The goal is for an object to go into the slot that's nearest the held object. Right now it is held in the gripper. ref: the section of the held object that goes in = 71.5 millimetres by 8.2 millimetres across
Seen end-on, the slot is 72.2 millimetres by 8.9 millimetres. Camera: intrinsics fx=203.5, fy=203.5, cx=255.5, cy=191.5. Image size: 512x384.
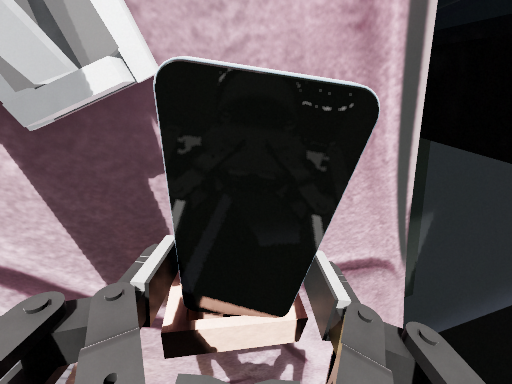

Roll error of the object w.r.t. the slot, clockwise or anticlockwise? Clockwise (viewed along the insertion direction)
Clockwise
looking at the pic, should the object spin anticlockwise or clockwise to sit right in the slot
anticlockwise
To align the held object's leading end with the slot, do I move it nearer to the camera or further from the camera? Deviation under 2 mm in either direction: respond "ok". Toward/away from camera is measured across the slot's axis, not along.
ok
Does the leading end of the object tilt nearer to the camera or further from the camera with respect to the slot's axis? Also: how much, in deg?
Further, 7°
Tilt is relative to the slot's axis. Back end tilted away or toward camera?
toward
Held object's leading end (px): [236, 309]
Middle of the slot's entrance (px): [239, 309]
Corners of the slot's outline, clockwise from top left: [187, 308], [285, 299], [289, 311], [185, 321]
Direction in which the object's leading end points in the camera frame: [-0.14, 0.81, 0.56]
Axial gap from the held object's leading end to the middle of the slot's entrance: 1 mm
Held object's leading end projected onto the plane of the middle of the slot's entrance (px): [236, 309]
